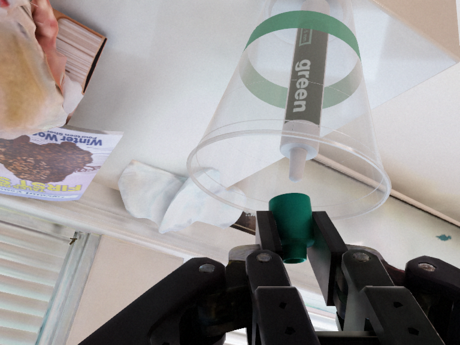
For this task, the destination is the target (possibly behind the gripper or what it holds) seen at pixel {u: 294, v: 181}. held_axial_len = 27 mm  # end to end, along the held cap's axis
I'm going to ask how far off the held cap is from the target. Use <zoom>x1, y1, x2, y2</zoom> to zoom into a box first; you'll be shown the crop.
<zoom>230, 150, 360, 280</zoom>
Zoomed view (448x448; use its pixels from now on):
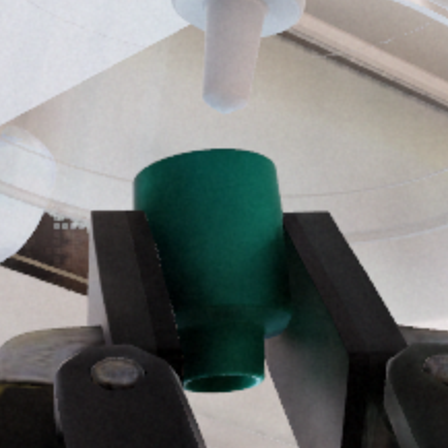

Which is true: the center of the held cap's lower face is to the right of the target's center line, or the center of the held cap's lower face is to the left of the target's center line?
left

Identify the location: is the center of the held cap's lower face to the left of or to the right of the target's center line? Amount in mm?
left, 1.6 mm

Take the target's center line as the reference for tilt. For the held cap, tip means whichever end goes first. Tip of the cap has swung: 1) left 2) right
1

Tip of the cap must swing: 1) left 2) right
2

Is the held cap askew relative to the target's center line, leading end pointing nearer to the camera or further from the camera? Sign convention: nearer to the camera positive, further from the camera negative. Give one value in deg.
-1

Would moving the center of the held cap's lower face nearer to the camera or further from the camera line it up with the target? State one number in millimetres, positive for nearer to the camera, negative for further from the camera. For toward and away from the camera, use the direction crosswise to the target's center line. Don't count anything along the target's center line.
0.3
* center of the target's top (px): [223, 110]
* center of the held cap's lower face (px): [203, 172]
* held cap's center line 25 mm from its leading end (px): [219, 365]
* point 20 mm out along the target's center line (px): [206, 255]
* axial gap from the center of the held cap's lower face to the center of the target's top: 9.0 mm
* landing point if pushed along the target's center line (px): [211, 109]
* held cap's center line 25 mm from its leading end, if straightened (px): [179, 363]
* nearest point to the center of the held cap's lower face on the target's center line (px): [216, 173]
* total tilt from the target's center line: 11 degrees
